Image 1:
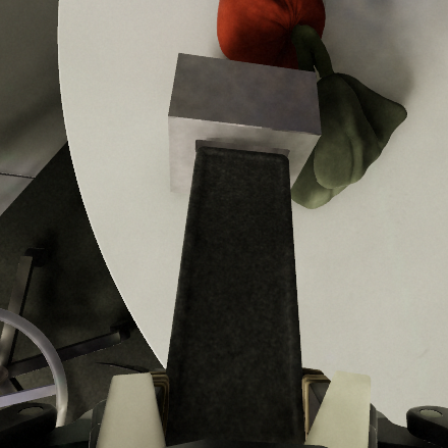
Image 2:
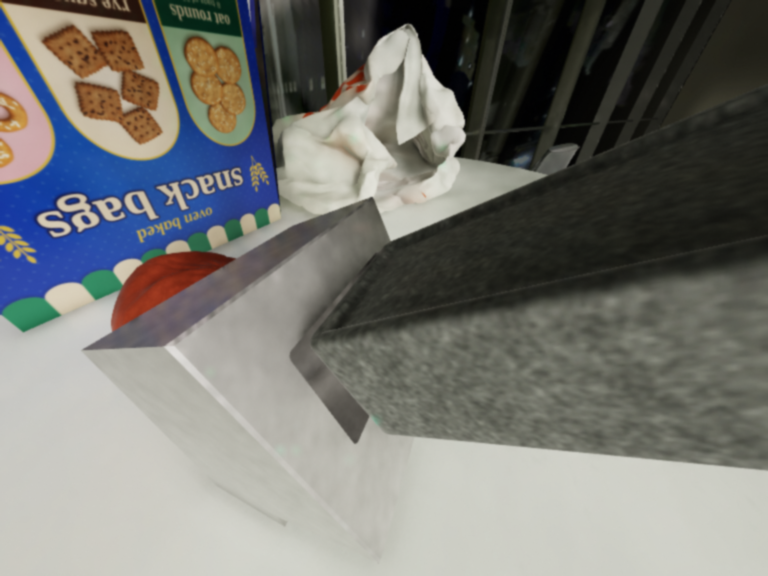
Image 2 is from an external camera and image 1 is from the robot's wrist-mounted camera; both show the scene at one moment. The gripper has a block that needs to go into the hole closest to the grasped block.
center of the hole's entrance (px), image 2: x=368, y=333
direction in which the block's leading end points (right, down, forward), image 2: [-0.79, 0.23, 0.56]
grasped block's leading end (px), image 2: x=381, y=324
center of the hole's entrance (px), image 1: x=240, y=161
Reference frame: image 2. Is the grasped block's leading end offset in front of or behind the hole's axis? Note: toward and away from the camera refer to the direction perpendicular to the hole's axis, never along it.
in front
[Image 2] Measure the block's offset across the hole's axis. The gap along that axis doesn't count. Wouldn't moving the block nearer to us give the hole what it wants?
No
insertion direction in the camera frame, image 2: [-0.86, 0.13, 0.50]
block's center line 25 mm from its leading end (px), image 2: x=463, y=308
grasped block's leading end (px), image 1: x=240, y=167
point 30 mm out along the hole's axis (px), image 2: x=467, y=328
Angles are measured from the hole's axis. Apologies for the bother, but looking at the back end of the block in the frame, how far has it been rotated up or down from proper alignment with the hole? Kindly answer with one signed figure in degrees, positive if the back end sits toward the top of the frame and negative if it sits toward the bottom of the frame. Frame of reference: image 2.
+5°
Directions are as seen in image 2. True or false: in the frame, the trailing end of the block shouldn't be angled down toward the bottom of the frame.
False
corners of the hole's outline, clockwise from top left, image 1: x=195, y=139, x=291, y=149, x=277, y=179, x=193, y=171
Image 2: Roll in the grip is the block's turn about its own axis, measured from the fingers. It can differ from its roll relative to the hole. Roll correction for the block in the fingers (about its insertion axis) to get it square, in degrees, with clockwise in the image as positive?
-6°
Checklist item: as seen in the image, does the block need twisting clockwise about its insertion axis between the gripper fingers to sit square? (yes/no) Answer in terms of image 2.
No
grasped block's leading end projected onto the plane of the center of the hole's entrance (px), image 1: x=240, y=158
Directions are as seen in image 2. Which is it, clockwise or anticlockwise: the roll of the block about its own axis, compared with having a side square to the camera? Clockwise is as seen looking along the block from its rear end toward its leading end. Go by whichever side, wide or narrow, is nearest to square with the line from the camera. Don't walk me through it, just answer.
anticlockwise
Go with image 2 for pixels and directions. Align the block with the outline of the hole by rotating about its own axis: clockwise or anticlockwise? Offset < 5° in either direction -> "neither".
neither
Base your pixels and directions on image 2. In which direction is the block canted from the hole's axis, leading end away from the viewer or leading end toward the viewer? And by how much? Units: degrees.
6° away
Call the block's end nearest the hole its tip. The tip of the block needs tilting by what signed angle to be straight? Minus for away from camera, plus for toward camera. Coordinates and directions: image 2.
+6°
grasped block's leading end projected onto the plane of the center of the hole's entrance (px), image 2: x=364, y=325
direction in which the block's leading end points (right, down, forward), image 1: [0.00, -0.77, 0.63]
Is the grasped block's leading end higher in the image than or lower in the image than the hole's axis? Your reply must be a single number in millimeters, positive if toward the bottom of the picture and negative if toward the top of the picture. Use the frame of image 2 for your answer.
-3
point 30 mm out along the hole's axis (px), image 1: x=238, y=209
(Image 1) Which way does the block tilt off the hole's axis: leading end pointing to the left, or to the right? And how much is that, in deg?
0°
